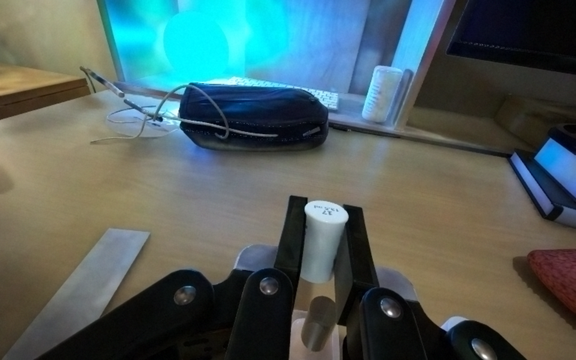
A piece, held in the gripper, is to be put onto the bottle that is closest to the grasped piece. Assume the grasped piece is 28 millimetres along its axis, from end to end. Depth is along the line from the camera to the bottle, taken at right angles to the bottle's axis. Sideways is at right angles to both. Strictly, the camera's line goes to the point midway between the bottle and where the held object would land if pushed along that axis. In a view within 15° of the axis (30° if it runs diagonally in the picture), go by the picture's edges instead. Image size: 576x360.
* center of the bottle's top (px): [324, 310]
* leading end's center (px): [313, 267]
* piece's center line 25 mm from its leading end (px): [325, 215]
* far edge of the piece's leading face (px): [319, 256]
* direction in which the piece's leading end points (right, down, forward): [-0.14, 0.92, 0.36]
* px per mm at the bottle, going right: 2.4
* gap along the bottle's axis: 18.0 mm
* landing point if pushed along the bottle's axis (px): [307, 292]

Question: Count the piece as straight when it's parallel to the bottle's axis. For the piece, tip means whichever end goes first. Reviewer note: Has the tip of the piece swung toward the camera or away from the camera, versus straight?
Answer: The tip has swung 12° toward the camera.

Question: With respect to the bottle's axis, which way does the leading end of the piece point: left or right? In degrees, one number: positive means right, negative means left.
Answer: +4

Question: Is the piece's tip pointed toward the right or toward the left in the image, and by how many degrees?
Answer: Toward the right, 4°

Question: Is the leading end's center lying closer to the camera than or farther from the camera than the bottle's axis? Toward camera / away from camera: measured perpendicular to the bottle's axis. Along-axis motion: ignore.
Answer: farther

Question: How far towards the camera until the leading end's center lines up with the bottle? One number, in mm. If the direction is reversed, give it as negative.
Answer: +4.5
